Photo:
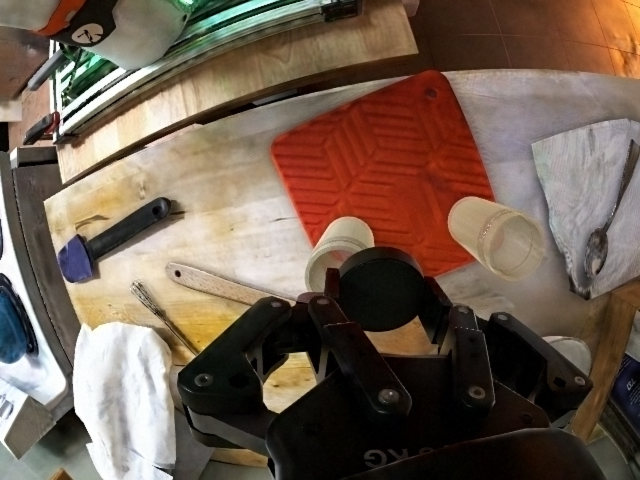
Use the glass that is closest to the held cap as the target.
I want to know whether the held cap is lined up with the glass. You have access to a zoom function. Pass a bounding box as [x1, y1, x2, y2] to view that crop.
[300, 170, 540, 410]
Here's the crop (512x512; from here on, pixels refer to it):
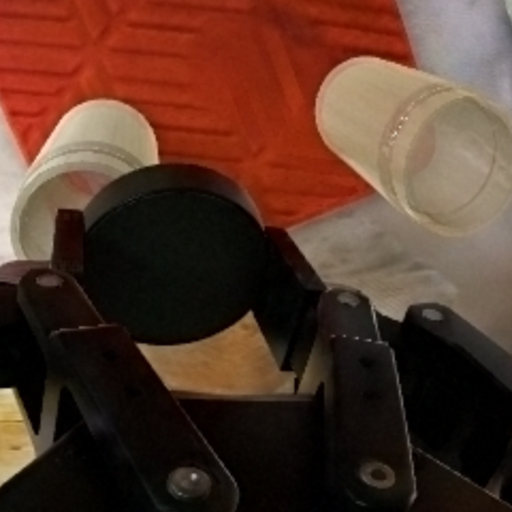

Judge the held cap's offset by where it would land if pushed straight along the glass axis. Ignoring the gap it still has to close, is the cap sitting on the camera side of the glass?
Yes

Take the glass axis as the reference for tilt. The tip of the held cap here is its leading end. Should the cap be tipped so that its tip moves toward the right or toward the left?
Its tip should move toward the right.

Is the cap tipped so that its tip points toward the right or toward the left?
Its tip points toward the left.

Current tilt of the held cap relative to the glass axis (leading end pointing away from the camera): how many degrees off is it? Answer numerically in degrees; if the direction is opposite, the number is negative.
-13.6

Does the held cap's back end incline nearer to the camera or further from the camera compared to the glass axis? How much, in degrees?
Further, 13.6°

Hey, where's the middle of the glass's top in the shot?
[83, 234]

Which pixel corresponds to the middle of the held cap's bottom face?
[169, 246]

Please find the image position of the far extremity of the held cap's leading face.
[157, 316]

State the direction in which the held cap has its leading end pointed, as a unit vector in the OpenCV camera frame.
[0.09, -0.46, 0.88]

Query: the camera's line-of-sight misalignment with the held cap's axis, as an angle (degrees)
36.8°

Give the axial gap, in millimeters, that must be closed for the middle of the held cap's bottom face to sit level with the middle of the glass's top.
17.9 mm

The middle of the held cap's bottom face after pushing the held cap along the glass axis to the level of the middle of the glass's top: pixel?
[166, 222]
